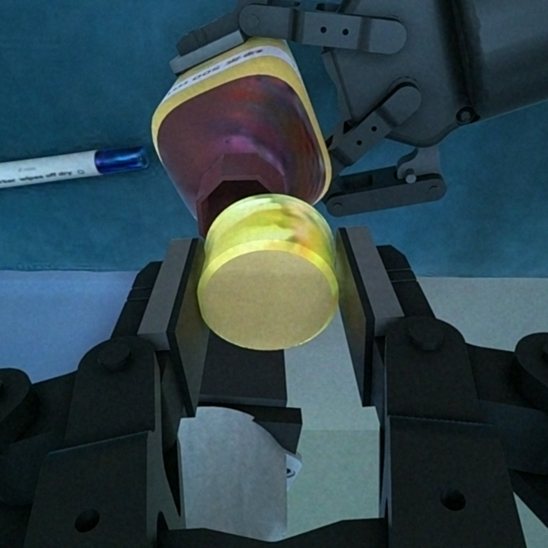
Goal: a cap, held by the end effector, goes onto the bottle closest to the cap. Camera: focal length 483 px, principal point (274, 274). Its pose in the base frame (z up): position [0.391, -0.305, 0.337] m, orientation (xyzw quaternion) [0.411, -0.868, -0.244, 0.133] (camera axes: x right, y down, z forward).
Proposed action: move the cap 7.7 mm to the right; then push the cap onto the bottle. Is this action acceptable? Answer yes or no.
No. That move goes the wrong way. Shift the cap 7.7 mm to the left. Then push it straight on.

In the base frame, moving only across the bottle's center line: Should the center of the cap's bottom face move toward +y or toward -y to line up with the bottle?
+y

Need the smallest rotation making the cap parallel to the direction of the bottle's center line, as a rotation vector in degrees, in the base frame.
[1, 0, 0]

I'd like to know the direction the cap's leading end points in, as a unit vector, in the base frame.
[0.00, -0.02, -1.00]
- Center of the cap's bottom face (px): (269, 251)
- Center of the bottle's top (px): (241, 217)
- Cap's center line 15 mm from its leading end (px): (270, 284)
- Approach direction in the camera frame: [-0.03, -0.53, 0.85]
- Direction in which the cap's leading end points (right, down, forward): [-0.01, -0.55, 0.84]

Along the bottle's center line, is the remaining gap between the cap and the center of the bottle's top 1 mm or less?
No
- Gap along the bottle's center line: 19.3 mm
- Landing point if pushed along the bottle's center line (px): (268, 219)
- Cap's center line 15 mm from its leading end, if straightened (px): (271, 283)
